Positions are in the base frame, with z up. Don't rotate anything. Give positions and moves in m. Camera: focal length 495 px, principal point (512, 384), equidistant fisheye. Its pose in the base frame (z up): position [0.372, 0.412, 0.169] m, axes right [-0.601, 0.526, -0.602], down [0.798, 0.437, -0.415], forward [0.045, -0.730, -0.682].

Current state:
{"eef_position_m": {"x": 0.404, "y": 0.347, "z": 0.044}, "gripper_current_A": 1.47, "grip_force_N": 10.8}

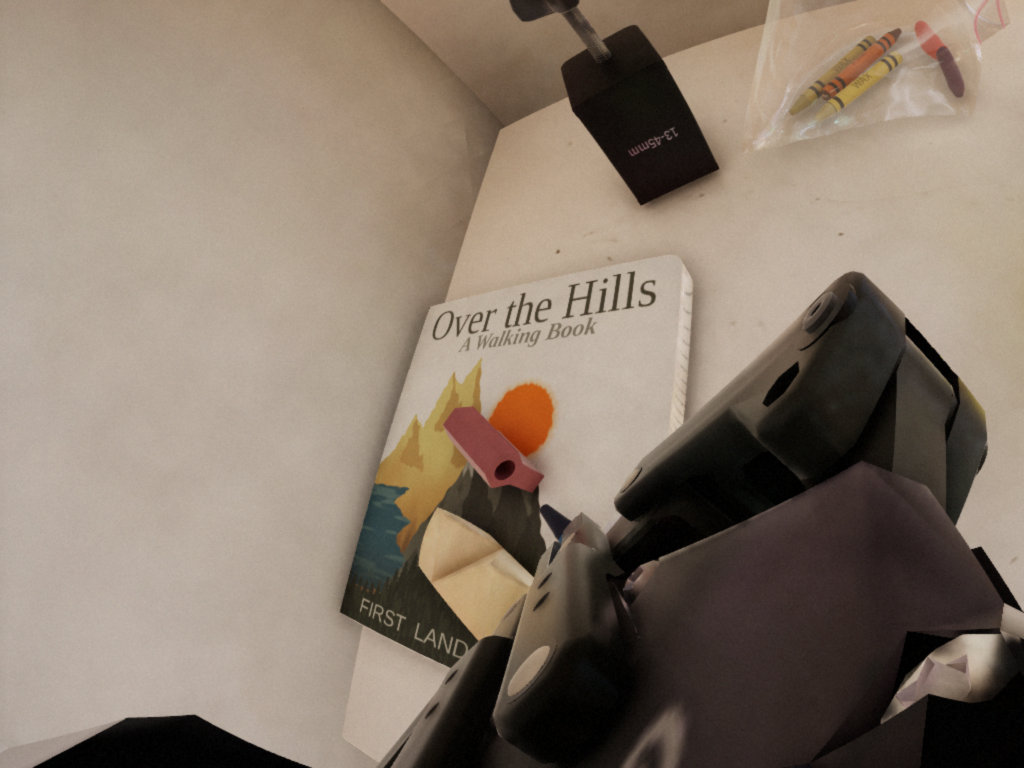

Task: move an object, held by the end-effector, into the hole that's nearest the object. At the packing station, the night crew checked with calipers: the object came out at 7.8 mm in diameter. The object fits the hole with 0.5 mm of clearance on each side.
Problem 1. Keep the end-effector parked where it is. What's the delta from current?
{"x": 0.000, "y": 0.000, "z": 0.000}
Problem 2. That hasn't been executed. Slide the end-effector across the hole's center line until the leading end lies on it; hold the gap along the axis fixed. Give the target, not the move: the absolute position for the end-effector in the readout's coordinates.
{"x": 0.407, "y": 0.347, "z": 0.037}
